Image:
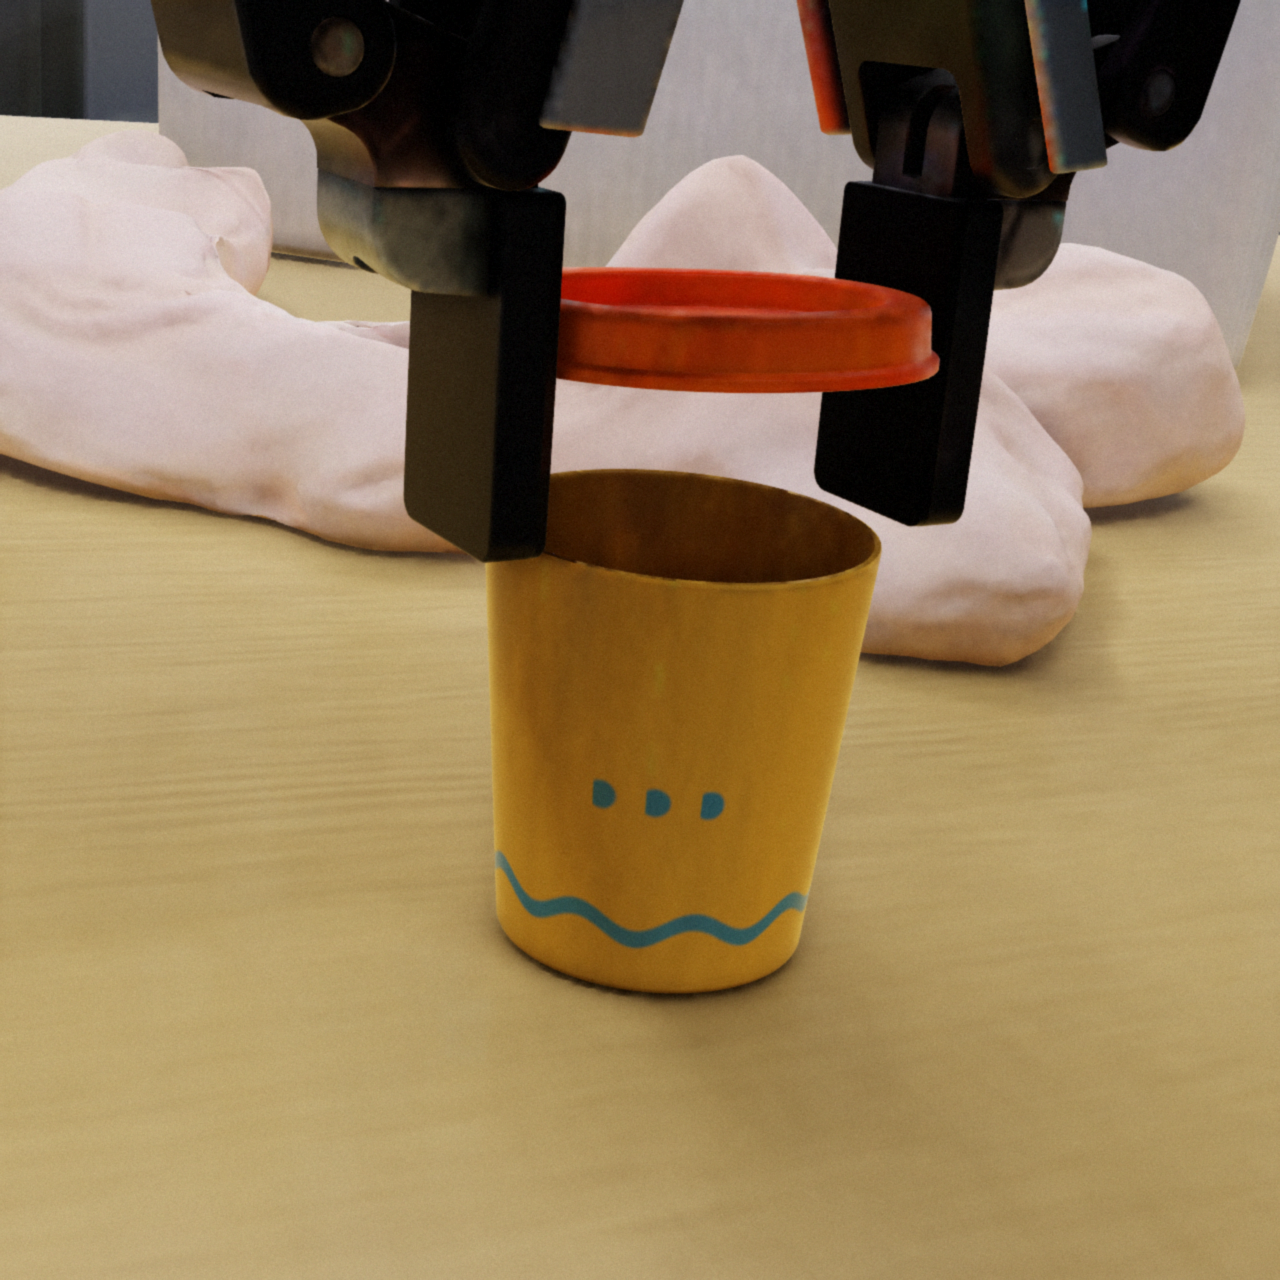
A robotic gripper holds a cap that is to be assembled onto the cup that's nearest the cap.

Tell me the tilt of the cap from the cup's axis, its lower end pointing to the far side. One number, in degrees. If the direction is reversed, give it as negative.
-3

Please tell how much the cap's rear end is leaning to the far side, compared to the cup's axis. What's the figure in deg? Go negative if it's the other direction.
3

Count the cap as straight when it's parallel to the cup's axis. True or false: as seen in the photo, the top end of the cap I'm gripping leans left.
True

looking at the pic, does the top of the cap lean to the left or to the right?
left
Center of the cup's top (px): (684, 522)
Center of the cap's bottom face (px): (700, 359)
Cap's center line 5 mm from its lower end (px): (702, 314)
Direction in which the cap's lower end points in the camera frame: [-0.03, 0.96, 0.29]
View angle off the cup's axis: 73 deg
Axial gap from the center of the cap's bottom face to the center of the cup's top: 19 mm
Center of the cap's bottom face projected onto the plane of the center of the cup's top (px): (683, 521)
